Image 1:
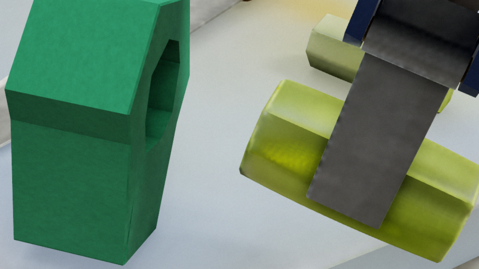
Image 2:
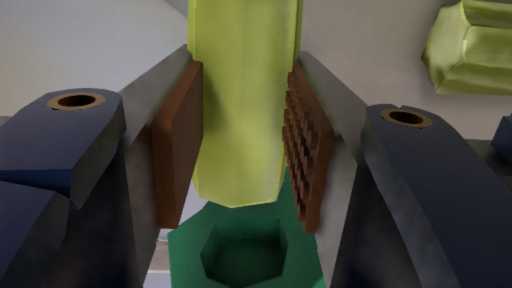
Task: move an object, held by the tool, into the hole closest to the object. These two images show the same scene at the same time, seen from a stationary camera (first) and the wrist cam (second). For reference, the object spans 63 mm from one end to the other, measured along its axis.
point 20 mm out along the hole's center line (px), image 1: [227, 106]
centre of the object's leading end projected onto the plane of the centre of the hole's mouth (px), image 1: [162, 100]
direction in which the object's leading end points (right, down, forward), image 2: [-0.07, 0.90, 0.42]
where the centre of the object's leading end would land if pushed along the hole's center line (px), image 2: [244, 242]
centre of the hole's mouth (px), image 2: [244, 248]
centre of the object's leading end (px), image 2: [238, 183]
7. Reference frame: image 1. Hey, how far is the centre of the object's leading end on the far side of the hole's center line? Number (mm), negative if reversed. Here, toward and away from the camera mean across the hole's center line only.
1
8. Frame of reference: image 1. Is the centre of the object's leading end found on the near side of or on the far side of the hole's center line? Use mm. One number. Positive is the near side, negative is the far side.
-1
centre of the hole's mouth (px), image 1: [163, 92]
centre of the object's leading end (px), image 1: [263, 121]
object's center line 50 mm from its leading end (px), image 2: [248, 22]
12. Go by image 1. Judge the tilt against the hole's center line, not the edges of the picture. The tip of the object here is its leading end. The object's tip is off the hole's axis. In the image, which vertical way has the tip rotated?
Up
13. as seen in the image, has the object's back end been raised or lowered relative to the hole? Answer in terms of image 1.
it's been lowered.
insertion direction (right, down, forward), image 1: [-0.97, -0.20, 0.15]
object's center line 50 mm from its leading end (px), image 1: [418, 196]
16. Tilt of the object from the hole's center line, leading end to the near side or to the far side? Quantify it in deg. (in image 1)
0°
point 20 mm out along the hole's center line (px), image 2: [241, 212]
